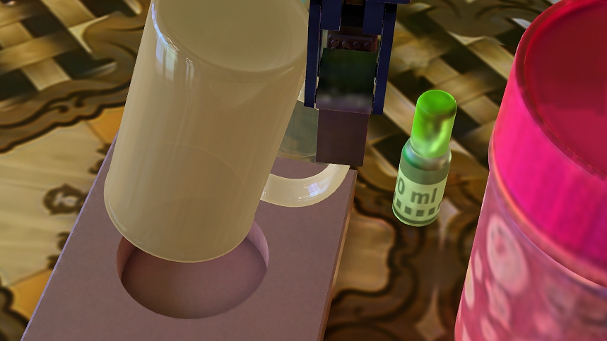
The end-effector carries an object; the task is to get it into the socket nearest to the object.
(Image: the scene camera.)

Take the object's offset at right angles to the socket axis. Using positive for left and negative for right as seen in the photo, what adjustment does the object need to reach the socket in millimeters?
-4 mm
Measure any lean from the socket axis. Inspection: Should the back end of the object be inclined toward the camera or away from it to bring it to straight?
The back end should be inclined 4° away from the camera.
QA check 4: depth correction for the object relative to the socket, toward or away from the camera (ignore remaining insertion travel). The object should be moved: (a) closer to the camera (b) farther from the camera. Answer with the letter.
a
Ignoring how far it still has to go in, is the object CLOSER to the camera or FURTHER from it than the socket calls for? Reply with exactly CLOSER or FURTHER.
FURTHER
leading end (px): [180, 199]
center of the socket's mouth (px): [192, 255]
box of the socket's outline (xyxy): [116, 197, 268, 319]
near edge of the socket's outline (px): [198, 318]
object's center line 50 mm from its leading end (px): [199, 137]
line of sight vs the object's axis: 39°
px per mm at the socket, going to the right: 1.9
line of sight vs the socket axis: 37°
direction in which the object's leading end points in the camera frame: [-0.28, 0.59, 0.76]
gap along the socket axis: 29 mm
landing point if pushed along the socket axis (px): [183, 234]
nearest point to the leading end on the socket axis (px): [190, 220]
